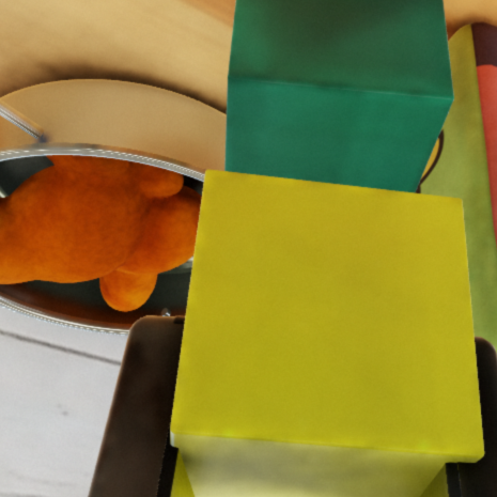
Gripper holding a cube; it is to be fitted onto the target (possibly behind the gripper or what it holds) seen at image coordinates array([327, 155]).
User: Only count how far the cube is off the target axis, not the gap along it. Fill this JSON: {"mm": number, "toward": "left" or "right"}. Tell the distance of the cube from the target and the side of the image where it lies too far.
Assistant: {"mm": 1.5, "toward": "left"}
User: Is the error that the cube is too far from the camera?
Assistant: No
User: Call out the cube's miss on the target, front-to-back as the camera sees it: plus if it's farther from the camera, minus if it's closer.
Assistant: -3.6 mm
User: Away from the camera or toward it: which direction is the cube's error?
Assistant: Toward the camera.
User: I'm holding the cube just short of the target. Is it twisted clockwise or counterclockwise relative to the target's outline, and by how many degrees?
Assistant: Clockwise, 2 degrees.
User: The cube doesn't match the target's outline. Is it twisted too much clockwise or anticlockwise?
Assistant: clockwise
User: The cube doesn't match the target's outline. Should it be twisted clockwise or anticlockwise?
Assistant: anticlockwise
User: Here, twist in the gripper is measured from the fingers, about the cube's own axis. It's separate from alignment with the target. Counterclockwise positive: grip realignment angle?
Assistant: +6°
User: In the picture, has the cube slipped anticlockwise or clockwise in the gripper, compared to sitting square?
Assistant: clockwise
